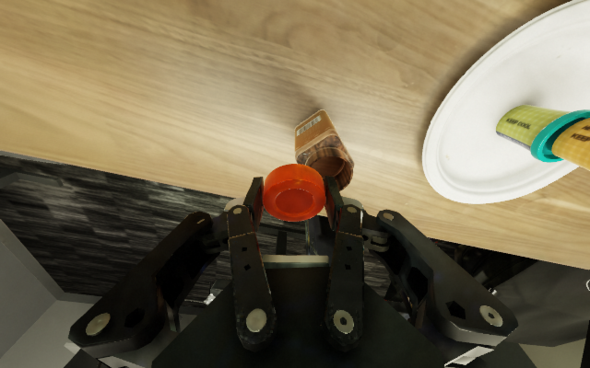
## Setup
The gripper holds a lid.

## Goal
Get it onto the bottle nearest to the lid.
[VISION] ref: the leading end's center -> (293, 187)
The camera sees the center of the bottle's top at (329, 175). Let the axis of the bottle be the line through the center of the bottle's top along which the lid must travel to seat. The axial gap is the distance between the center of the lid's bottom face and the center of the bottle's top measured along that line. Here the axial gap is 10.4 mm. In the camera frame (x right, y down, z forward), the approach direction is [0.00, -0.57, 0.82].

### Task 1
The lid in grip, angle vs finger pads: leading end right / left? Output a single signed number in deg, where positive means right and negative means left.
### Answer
0
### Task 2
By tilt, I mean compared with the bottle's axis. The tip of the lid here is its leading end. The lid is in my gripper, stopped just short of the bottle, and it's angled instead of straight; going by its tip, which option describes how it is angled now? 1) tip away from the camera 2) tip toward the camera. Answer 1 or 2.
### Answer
2
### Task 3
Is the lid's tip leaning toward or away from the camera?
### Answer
It's leaning toward the camera.
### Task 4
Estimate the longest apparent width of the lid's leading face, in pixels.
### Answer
59 px
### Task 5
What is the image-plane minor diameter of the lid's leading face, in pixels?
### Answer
43 px
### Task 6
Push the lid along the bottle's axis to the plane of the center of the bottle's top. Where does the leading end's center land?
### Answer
(294, 179)
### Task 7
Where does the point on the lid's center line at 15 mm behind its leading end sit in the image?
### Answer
(294, 202)
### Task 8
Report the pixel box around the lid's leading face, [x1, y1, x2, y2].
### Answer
[264, 163, 323, 206]
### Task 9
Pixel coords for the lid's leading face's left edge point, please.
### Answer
(265, 191)
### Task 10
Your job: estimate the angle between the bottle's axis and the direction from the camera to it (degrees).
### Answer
34°
